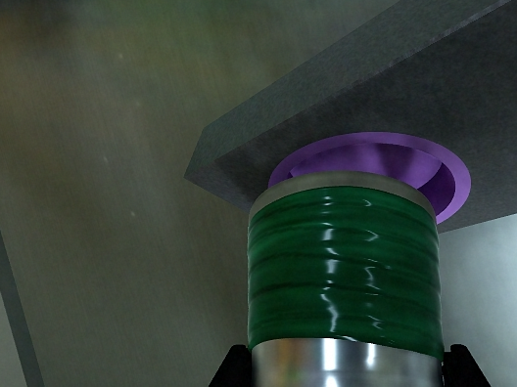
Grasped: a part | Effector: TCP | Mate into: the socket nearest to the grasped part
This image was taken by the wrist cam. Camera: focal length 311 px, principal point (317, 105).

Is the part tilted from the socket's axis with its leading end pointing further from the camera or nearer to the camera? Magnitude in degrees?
further, 1°
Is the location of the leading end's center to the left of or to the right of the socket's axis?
left
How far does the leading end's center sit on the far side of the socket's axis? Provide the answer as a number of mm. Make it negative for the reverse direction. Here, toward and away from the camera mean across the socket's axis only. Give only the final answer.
-4.9
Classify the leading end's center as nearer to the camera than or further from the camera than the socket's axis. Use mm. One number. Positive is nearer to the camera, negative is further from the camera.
4.9
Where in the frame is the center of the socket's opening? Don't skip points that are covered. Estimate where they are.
(366, 197)
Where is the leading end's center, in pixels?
(340, 223)
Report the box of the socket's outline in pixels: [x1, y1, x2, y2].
[281, 143, 454, 235]
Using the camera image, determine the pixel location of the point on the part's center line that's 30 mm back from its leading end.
(343, 338)
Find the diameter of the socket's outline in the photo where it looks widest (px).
173 px
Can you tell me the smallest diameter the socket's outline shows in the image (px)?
92 px
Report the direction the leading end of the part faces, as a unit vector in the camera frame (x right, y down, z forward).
[0.04, -0.67, 0.74]
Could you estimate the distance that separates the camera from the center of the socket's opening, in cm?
11.6 cm
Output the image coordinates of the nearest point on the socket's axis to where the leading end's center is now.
(369, 229)
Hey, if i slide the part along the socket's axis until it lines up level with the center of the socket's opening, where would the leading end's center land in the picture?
(340, 190)
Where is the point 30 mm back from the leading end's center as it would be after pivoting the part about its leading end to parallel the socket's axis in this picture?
(343, 339)
